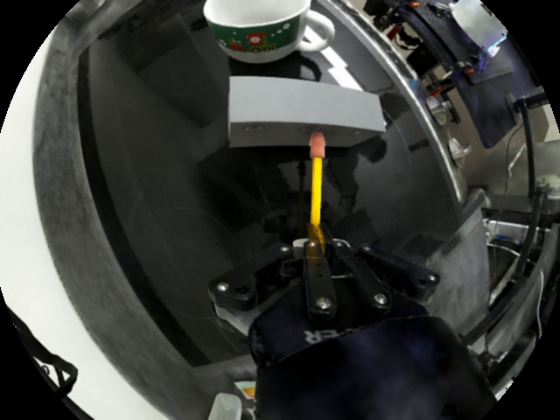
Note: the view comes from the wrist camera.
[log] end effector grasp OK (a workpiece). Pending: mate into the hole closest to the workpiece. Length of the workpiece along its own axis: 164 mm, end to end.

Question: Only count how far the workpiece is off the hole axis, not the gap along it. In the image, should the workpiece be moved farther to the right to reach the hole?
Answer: No

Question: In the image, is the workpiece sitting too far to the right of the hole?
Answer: Yes

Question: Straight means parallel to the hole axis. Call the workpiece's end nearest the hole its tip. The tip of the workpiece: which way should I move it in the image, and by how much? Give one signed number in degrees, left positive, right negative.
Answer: 6.7°

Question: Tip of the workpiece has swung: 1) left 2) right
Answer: 2
